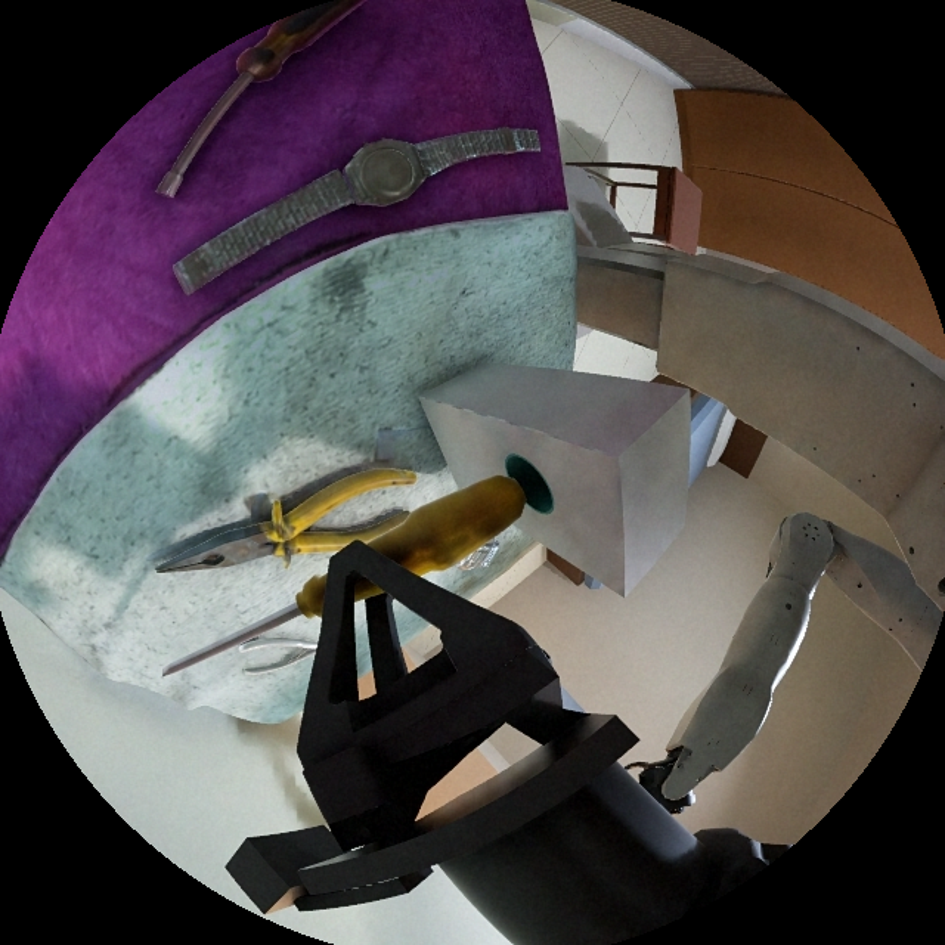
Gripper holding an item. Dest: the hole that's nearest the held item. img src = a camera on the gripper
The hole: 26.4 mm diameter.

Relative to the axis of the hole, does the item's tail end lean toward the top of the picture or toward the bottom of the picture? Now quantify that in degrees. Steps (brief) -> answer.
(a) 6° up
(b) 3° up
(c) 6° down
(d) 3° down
Leading end at (519, 489)
50 mm back along its center line: (407, 551)
If it were straight, that would be at (414, 564)
The difference has a component of 14.9 px toward the top of the picture
At about 2.69 px/mm, that's 14.9 / 2.69 = 5.5 mm
Its tail end leans asin(5.5 / 50) = 6° that way, so its leading end points toward the bottom of the picture
So: a

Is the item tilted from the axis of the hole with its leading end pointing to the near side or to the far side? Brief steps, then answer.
If it were straight, the item would be seen about 66° from end-on
It's seen about 78° from end-on
Its tail end leans 78 - 66 = 12° to the far side, so its leading end points to the near side
So: near side

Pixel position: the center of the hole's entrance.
(528, 485)

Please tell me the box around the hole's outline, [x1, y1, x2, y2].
[506, 456, 552, 512]

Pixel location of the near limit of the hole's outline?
(541, 475)

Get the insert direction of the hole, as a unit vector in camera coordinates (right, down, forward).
[0.79, -0.52, 0.32]

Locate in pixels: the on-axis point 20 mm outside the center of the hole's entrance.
(489, 513)

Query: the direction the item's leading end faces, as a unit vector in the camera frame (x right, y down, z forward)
[0.87, -0.48, 0.12]

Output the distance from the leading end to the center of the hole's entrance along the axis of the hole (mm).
4.3 mm

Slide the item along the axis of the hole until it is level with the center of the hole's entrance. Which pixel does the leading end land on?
(527, 483)
